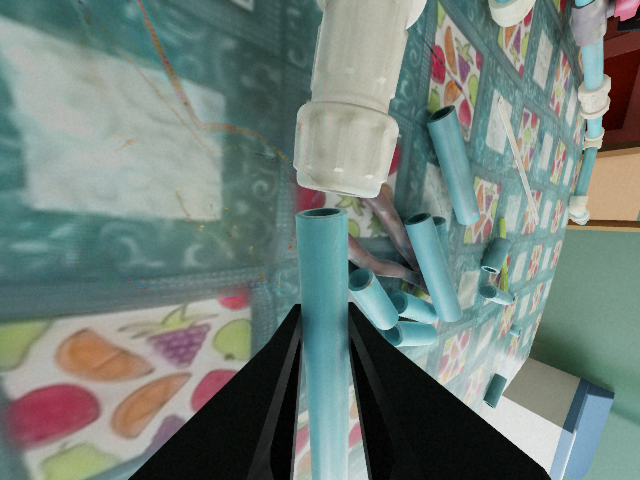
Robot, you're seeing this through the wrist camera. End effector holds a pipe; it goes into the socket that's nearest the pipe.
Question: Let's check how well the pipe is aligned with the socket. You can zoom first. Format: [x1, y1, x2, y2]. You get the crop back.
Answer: [120, 80, 430, 390]
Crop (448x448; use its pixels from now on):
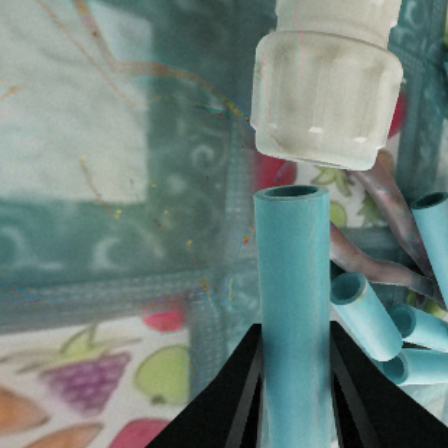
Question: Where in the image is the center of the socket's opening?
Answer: (313, 161)
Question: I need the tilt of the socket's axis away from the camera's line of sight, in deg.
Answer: 87°
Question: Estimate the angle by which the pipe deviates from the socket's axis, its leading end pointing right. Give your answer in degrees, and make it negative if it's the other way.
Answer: -11
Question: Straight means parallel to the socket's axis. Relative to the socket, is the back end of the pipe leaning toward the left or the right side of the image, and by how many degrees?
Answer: Toward the right side, 11 degrees
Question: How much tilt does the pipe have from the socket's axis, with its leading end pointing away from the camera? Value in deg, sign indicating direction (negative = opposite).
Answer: -7
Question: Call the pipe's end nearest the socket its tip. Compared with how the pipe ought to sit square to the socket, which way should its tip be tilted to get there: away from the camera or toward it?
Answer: Away from the camera
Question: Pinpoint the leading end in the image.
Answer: (291, 189)
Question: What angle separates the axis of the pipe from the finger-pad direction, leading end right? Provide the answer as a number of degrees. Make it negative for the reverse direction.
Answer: 0
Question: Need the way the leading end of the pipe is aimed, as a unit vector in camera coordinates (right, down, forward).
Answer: [-0.03, -0.96, -0.28]
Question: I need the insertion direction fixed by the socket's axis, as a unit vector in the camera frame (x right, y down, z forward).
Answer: [0.16, -0.97, -0.17]
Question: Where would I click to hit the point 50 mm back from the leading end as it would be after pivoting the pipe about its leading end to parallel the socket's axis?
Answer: (264, 354)
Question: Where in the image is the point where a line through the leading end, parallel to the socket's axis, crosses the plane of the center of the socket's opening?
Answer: (296, 157)
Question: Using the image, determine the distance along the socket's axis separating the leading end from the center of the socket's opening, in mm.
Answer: 9 mm
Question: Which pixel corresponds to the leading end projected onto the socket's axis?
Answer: (308, 190)
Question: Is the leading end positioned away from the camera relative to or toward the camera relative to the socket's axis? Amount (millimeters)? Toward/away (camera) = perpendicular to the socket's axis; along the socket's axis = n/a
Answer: Hard to tell from this view: probably between 33 mm toward and 3 mm toward. I'd look again from closer, or from another side.
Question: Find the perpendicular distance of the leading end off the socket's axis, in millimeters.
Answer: 10 mm
